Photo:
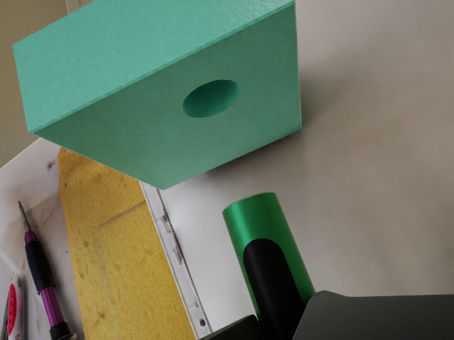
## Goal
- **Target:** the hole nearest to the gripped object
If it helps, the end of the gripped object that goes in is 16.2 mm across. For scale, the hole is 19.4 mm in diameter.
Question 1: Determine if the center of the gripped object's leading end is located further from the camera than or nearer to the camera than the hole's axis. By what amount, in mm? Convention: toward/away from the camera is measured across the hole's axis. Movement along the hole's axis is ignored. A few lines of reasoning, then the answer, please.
Leading end at (248, 201), hole at (212, 100)
Gap along the axis ≈ 34.4 mm
Pushed straight in, it lands at (207, 101)
Its miss has a component of 0.5 px nearer to the camera
Scale that way ≈ 1.66 px/mm
Offset = 0.5 / 1.66 = 0.3 mm
Final answer: nearer, 0.3 mm
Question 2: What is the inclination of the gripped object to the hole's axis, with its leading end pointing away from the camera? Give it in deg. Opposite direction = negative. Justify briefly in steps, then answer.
If it were straight, the gripped object would be seen about 78° from end-on
It's seen about 78° from end-on
Its back end leans 78 - 78 = 0°
Final answer: 0
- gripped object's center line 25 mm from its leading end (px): (281, 291)
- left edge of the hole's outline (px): (183, 111)
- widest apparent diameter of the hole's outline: 62 px
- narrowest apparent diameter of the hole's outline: 32 px
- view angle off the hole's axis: 59°
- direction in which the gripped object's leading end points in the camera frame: [-0.32, -0.89, 0.32]
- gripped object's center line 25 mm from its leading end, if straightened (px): (284, 291)
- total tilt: 2°
